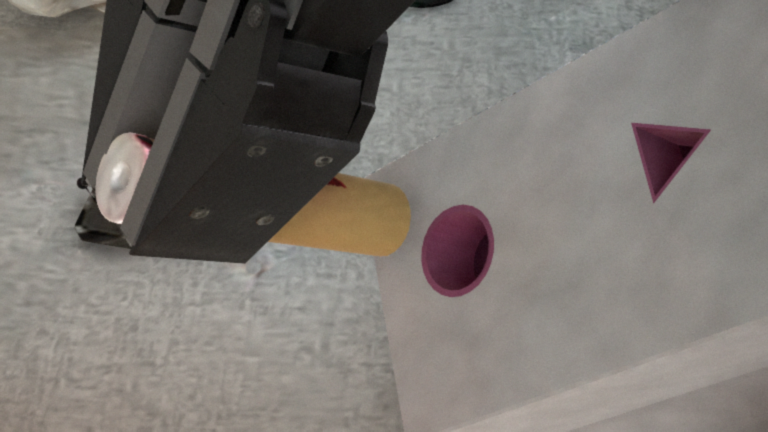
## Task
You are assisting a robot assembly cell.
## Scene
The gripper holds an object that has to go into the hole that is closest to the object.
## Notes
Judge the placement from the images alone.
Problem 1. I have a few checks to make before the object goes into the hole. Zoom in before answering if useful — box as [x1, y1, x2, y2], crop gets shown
[270, 90, 540, 360]
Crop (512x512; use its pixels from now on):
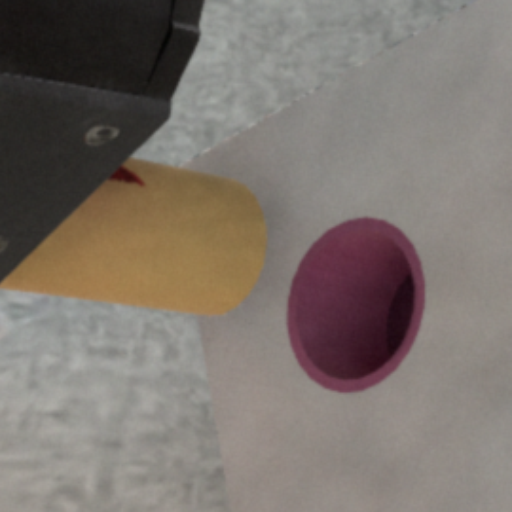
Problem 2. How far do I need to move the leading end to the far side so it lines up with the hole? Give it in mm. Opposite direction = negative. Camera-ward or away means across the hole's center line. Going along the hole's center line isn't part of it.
-10
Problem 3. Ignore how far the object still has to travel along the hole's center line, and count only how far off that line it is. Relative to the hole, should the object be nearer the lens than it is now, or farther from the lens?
Nearer
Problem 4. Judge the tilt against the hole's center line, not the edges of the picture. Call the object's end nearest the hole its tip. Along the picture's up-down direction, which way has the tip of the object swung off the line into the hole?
Upward
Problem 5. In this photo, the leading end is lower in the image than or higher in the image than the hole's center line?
higher
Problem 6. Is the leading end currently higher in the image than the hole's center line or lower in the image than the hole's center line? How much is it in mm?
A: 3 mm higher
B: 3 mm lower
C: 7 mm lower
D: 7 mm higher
A
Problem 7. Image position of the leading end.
[218, 246]
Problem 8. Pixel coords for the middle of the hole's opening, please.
[354, 304]
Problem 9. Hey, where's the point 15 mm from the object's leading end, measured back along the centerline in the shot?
[128, 232]
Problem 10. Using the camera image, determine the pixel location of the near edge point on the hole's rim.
[412, 318]
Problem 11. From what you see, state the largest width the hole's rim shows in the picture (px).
153
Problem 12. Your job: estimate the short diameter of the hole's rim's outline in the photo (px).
115
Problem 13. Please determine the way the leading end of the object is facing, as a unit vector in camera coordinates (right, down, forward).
[0.71, 0.12, 0.69]
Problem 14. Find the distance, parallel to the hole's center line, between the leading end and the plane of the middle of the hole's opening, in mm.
16 mm
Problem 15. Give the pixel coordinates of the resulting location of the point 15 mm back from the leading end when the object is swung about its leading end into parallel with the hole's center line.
[131, 225]
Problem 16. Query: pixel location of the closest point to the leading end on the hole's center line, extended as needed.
[269, 284]
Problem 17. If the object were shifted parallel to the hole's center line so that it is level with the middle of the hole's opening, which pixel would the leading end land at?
[303, 267]
